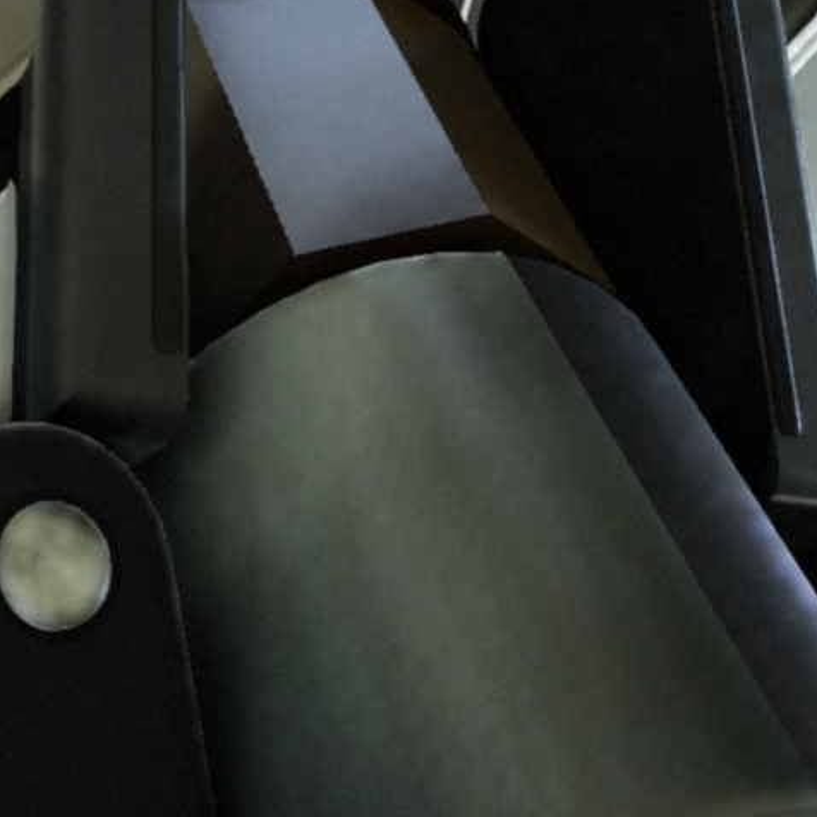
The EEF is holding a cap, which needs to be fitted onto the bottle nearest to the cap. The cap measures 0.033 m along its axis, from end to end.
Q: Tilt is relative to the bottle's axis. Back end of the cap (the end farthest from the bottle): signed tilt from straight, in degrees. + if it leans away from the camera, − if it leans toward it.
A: 3°
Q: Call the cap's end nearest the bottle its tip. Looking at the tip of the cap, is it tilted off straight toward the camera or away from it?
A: Toward
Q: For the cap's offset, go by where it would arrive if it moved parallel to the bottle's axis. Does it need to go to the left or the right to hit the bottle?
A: right
